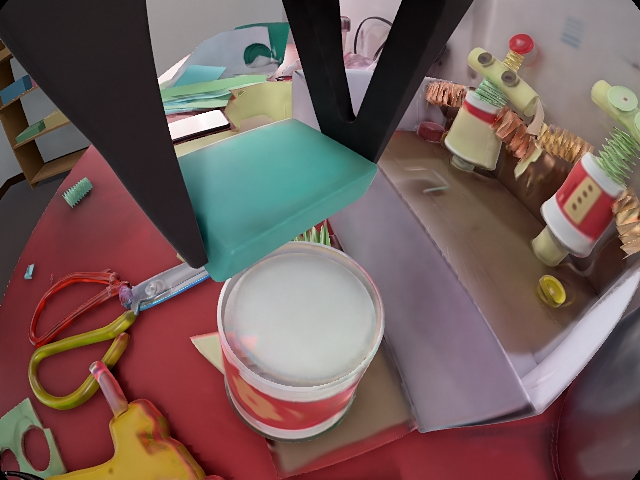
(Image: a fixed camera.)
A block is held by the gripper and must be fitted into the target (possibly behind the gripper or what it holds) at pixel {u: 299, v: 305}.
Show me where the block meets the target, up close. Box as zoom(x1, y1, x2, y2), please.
zoom(150, 70, 510, 430)
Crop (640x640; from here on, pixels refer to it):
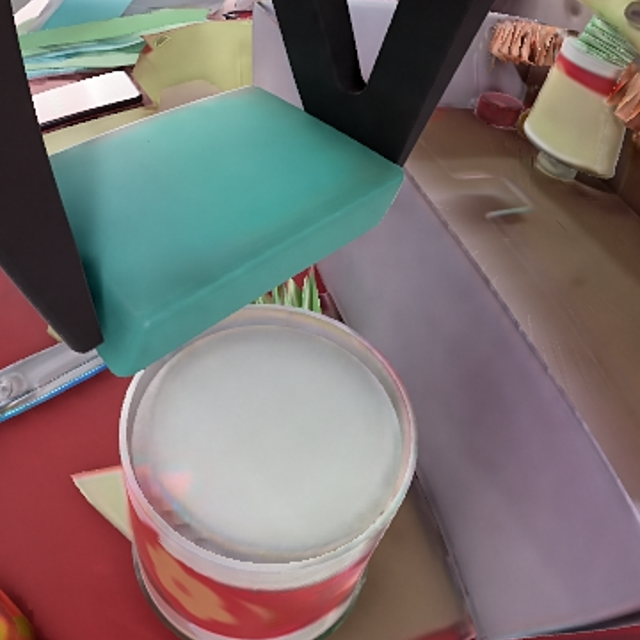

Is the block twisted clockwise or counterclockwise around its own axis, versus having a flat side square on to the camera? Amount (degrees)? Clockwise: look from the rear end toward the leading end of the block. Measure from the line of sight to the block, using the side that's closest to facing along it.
counterclockwise, 30.0 degrees

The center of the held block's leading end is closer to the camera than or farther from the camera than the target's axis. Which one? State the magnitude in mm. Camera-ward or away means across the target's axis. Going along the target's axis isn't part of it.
farther, 19 mm

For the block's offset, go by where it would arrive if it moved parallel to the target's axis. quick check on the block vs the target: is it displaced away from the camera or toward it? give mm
away from the camera, 19 mm

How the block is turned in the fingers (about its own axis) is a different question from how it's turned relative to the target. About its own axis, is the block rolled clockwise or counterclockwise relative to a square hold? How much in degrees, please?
counterclockwise, 0.5 degrees

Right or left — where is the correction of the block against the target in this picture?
Right

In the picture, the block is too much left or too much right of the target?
Too much left

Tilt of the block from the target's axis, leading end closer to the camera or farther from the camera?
farther
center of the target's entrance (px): (266, 418)
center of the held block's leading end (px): (189, 214)
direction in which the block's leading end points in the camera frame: [-0.08, 0.66, 0.74]
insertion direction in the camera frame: [-0.06, 0.68, 0.73]
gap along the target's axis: 30 mm
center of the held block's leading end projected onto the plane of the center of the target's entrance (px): (205, 339)
